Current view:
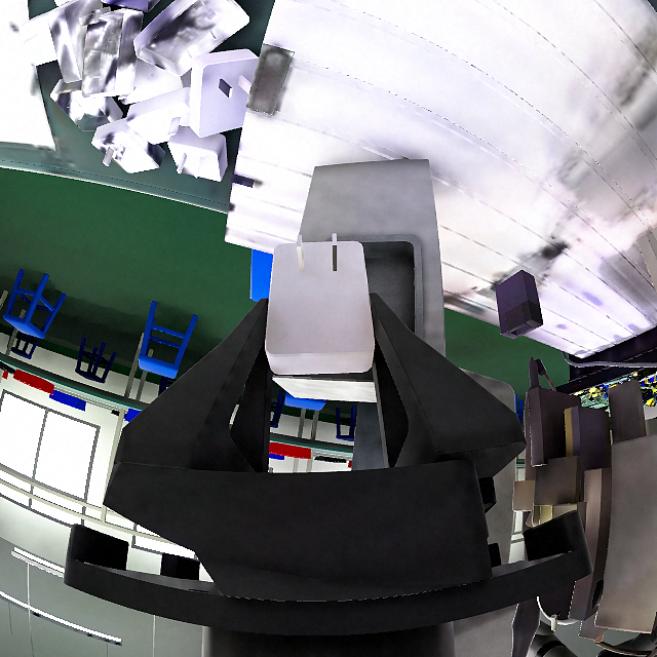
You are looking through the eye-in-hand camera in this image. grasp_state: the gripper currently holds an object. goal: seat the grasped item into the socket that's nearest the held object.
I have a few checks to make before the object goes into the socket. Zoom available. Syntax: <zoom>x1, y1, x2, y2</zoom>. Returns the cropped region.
<zoom>190, 190, 490, 490</zoom>
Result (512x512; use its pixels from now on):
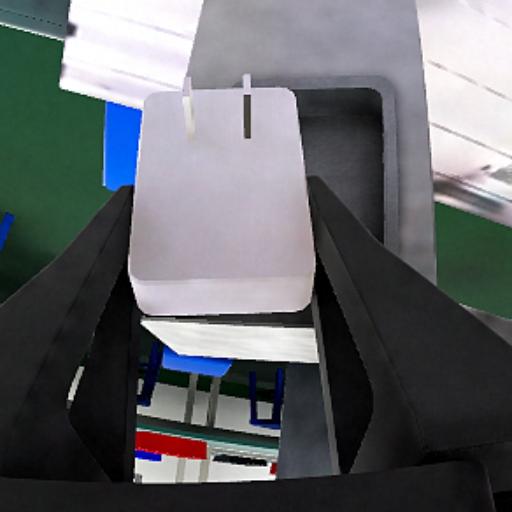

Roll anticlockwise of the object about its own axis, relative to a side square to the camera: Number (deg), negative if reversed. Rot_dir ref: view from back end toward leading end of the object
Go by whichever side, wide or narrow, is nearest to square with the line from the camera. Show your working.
Across its leading end, its midline runs from (143, 212) to (302, 207)
Square to the camera, that would run from (143, 215) to (302, 204)
So it's rolled about 2° clockwise
Final answer: -2

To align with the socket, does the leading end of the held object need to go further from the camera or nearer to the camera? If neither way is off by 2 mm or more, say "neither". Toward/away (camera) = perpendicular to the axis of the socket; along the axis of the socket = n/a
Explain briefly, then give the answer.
Leading end at (222, 210), socket at (304, 173)
Gap along the axis ≈ 10.7 mm
Pushed straight in, it lands at (232, 230)
Its miss has a component of 29.8 px nearer to the camera
Scale that way ≈ 3.36 px/mm
Offset = 29.8 / 3.36 = 8.9 mm
Final answer: Further

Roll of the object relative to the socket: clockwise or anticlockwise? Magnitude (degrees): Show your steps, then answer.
Across its leading end, its midline runs from (143, 212) to (302, 207)
Matched to the socket, that would run from (144, 202) to (302, 217)
So it's rolled about 9° anticlockwise
Final answer: Anticlockwise, 9 degrees

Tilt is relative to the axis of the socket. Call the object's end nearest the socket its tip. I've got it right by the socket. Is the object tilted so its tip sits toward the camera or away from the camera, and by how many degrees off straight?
Tip toward the camera, 2°

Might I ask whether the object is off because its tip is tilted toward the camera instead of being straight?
Yes

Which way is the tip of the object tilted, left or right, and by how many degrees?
Left, 13 degrees

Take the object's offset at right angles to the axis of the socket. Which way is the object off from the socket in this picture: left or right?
left

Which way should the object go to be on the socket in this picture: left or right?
right
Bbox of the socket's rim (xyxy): [212, 87, 384, 279]
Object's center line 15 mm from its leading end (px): (219, 170)
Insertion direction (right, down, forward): [0.22, 0.44, 0.87]
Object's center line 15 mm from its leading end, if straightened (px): (205, 176)
